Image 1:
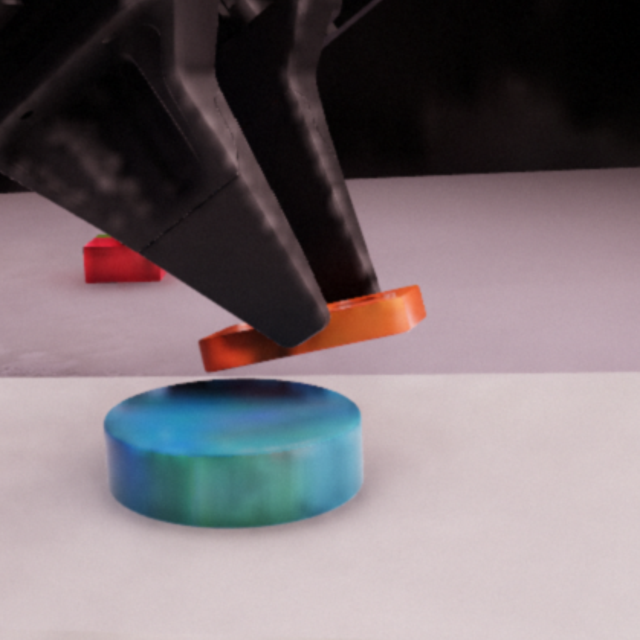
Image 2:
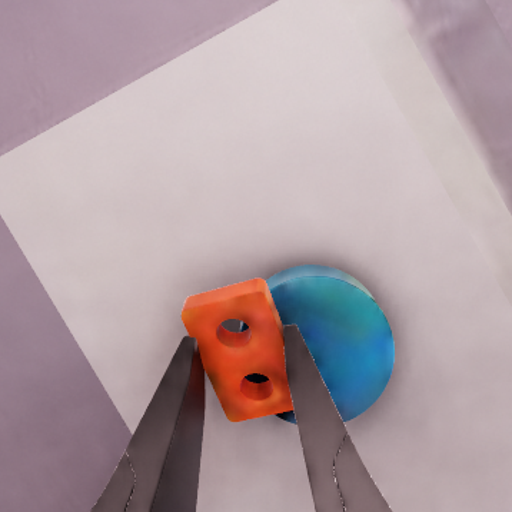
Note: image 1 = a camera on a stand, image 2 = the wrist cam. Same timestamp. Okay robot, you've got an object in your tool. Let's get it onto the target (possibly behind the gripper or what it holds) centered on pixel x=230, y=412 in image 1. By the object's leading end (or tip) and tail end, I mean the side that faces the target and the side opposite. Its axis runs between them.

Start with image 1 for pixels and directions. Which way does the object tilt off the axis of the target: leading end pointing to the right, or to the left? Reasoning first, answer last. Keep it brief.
Leading end at (316, 344)
10 mm back along its center line: (305, 298)
If it were straight, that would be at (315, 298)
The difference has a component of 9.7 px to the left
At about 4.83 px/mm, that's 9.7 / 4.83 = 2.0 mm
Its tail end leans asin(2.0 / 10) = 12° that way, so its leading end points to the right
So: right
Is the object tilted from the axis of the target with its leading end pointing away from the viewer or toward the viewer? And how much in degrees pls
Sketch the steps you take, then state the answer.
If it were straight, the object would be seen about 76° from end-on
It's seen about 85° from end-on
Its tail end leans 85 - 76 = 9° away from the viewer, so its leading end points toward the viewer
So: toward, 9 degrees
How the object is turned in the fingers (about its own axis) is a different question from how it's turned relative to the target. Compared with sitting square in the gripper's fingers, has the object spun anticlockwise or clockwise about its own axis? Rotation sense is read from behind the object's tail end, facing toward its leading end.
anticlockwise
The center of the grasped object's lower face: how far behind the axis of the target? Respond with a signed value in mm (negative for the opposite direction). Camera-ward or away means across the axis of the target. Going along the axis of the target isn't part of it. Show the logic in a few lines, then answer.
Image 1: leading end at (316, 344), target at (230, 412)
Image 2: leading end at (246, 344), target at (316, 353)
Let g be the gap along the axis, d the offset away from image 1's camera, and s the offset to the right in image 1
s ≈ 18.3 mm
In image 1 it looks 13.5 mm out along the axis: 0.95 g + 0.3 d - 0.01 s = 13.5
In image 2 it looks -20.2 mm across the axis (right is positive): -0.94 d - 0.34 s = -20.2
Solving: g = 9.7 mm, d = 14.9 mm
So: +14.9
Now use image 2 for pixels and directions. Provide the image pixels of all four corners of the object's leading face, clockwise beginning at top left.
(182, 297), (264, 275), (307, 389), (231, 406)
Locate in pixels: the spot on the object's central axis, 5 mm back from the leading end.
(245, 356)
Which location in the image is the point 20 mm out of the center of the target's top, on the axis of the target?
(323, 386)
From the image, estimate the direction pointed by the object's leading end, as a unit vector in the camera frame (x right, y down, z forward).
[0.06, -0.32, 0.94]
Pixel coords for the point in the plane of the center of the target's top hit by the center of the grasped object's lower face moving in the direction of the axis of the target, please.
(247, 331)
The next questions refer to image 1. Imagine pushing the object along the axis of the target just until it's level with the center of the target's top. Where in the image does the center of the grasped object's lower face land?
(318, 389)
